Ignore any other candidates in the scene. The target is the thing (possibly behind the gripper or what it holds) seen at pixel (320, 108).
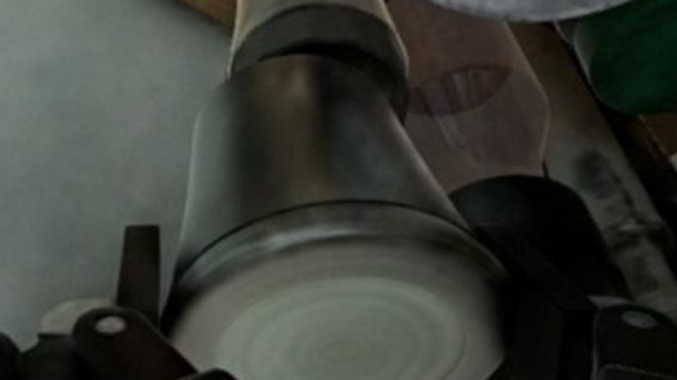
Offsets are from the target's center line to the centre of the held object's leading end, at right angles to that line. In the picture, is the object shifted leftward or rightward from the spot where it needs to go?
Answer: It's shifted leftward.

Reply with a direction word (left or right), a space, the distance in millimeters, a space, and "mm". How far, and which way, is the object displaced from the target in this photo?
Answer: left 8 mm

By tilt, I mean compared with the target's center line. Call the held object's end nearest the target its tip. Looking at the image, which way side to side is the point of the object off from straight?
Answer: Left

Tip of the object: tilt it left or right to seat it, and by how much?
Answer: Right by 5°
